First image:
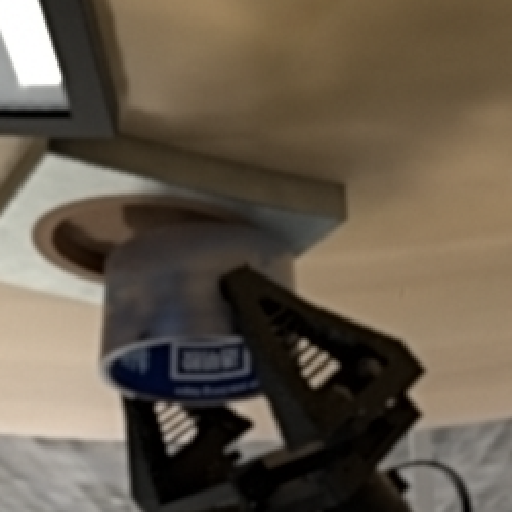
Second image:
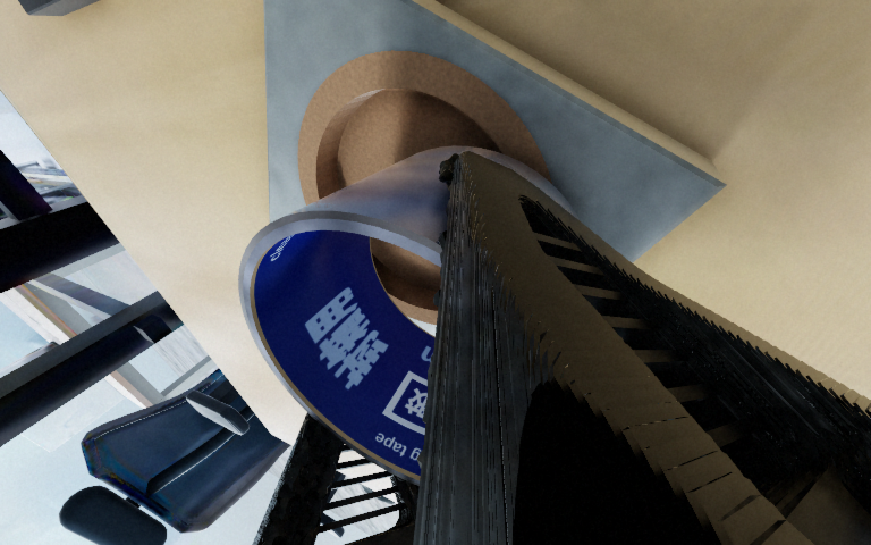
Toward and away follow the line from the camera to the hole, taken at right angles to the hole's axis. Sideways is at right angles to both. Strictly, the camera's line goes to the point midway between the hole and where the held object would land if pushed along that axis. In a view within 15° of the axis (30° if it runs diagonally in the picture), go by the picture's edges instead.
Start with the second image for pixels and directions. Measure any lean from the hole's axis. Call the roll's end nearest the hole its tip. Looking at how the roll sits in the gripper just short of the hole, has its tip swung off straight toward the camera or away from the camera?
Its tip has swung 4° away from the camera.

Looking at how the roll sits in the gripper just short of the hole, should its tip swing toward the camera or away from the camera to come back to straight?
Its tip should swing 4° toward the camera.

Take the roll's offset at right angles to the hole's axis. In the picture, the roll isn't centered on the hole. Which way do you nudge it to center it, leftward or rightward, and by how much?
Leftward, 25.9 mm
